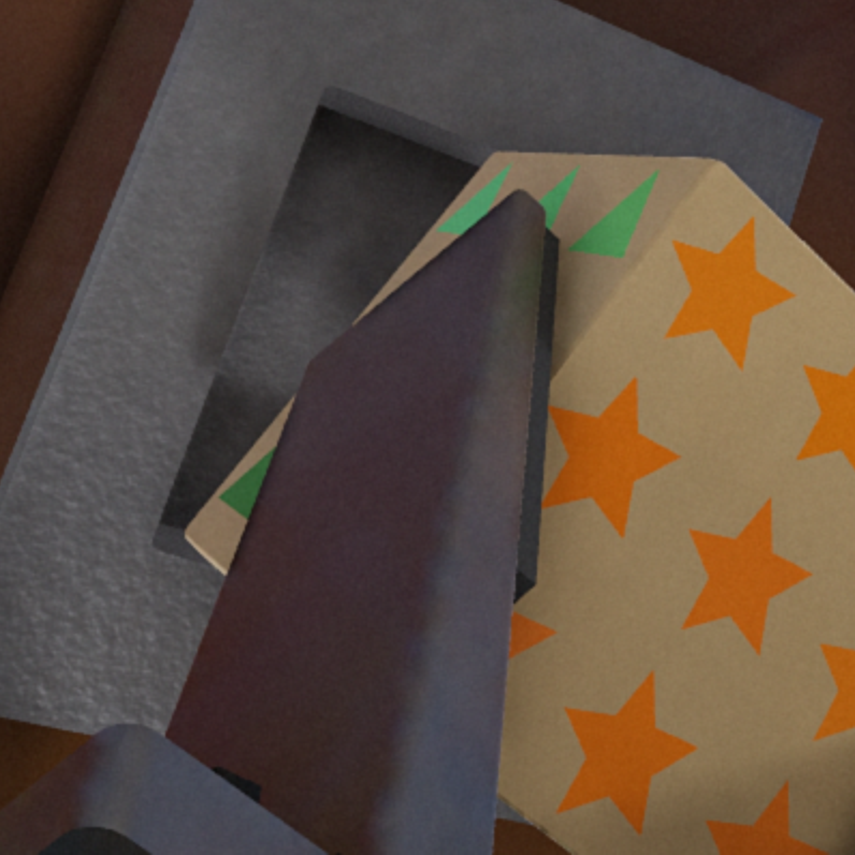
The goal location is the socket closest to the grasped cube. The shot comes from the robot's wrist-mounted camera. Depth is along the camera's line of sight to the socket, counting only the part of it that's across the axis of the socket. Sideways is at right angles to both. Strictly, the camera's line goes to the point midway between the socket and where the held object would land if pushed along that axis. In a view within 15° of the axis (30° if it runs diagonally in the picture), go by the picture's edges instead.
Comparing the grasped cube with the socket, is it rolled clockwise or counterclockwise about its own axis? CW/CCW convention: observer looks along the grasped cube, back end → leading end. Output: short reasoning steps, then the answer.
Across its leading end, its midline runs from (363, 675) to (650, 292)
Matched to the socket, that would run from (434, 709) to (588, 254)
So it's rolled about 21° clockwise
Answer: Clockwise
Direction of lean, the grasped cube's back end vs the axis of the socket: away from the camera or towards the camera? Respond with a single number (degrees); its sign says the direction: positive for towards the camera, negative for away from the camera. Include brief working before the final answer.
If it were straight, the grasped cube would be seen about 25° from end-on
It's seen about 25° from end-on
Its back end leans 25 - 25 = 0°
Answer: 0
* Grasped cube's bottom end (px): (513, 475)
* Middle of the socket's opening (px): (454, 378)
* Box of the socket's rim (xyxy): [148, 82, 712, 658]
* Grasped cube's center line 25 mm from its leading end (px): (604, 515)
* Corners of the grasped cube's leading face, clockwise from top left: (495, 148), (793, 425), (532, 804), (178, 534)
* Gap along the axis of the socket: 19.9 mm
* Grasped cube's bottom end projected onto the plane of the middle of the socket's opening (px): (453, 448)
